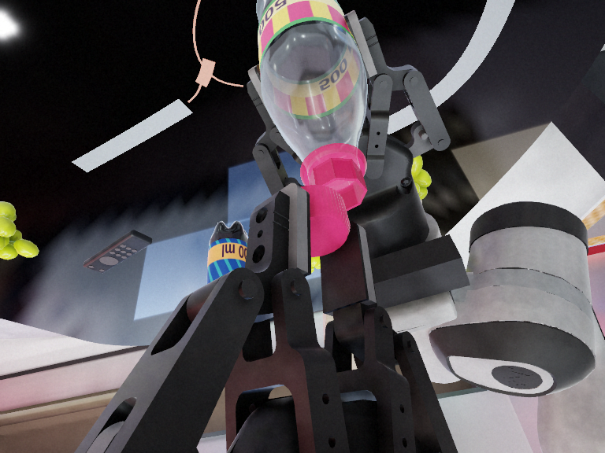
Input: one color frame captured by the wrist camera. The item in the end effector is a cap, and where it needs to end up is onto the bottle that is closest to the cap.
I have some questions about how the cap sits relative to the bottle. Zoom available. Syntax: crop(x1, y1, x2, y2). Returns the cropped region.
crop(220, 120, 410, 310)
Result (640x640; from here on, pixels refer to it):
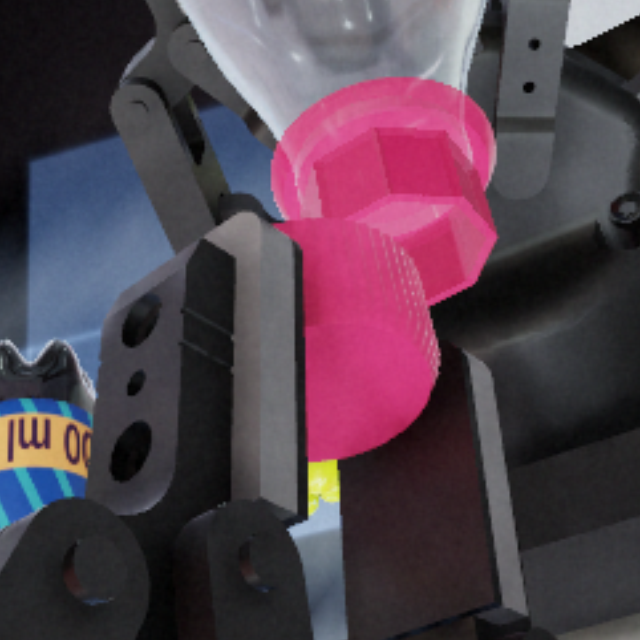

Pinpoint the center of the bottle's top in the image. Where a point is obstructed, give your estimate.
(404, 258)

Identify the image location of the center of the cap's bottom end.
(305, 303)

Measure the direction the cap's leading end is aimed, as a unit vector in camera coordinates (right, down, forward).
[-0.11, -0.76, 0.64]

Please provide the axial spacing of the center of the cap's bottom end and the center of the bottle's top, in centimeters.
0.4 cm

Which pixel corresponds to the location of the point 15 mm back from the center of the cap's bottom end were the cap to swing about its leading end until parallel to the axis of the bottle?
(321, 397)

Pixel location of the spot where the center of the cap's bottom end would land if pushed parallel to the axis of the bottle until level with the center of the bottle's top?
(301, 279)

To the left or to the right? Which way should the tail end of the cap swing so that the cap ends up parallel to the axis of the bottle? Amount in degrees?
left, 1 degree

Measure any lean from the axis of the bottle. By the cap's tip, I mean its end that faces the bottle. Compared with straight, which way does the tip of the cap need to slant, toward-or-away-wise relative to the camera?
Toward the camera

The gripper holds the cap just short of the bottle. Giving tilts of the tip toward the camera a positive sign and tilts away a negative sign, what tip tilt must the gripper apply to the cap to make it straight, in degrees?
+4°

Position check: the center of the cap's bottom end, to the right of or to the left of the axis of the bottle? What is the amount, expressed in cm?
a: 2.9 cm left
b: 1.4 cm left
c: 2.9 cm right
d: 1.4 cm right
b

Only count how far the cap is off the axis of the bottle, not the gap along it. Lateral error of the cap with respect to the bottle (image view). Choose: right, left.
Left
